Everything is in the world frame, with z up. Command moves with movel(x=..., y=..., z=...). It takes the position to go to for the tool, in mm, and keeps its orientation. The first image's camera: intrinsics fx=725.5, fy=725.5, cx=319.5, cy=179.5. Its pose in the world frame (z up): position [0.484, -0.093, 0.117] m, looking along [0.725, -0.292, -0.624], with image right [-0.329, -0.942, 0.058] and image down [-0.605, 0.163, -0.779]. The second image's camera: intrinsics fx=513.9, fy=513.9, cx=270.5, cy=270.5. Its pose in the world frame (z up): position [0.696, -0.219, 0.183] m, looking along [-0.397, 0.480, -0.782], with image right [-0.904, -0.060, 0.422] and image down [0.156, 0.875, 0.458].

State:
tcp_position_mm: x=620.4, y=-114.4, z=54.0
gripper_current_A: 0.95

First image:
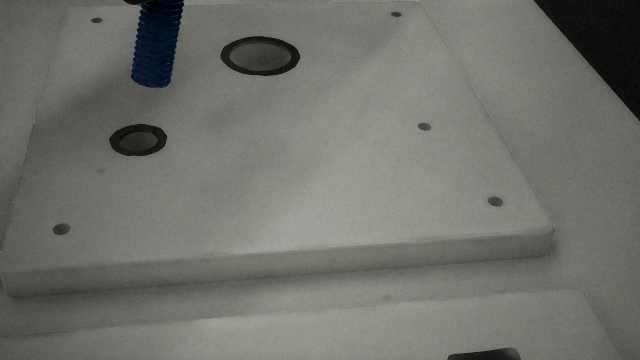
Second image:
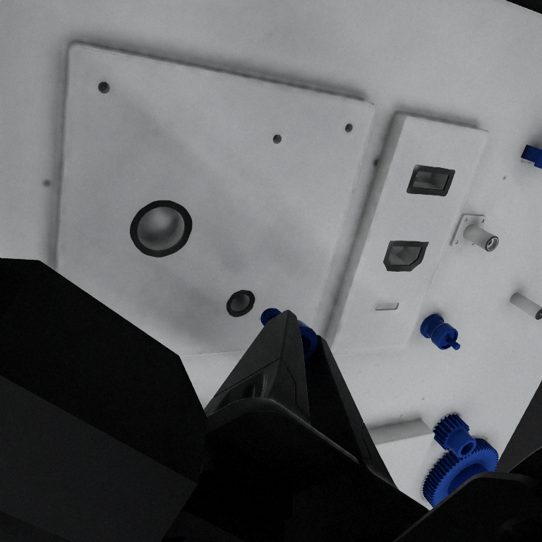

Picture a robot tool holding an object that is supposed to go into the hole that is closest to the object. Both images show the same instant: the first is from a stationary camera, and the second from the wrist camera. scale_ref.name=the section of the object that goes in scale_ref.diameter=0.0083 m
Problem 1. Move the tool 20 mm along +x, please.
movel(x=640.4, y=-114.4, z=54.0)
